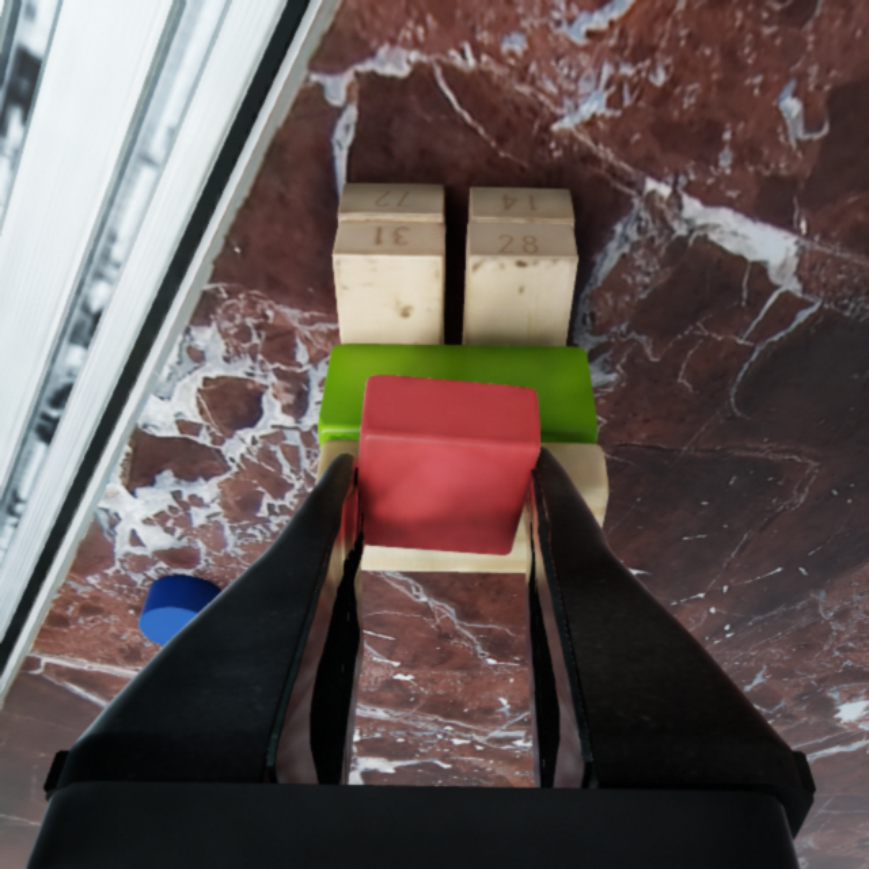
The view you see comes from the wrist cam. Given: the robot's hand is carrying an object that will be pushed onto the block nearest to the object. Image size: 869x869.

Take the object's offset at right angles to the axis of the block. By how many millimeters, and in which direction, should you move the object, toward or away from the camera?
30.0 mm away from the camera
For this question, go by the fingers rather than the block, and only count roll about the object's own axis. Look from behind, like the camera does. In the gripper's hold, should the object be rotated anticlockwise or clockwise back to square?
It should be rotated anticlockwise by 7 degrees.
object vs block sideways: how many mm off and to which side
3.7 mm, left
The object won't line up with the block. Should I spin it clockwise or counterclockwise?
Spin it 6° counterclockwise.
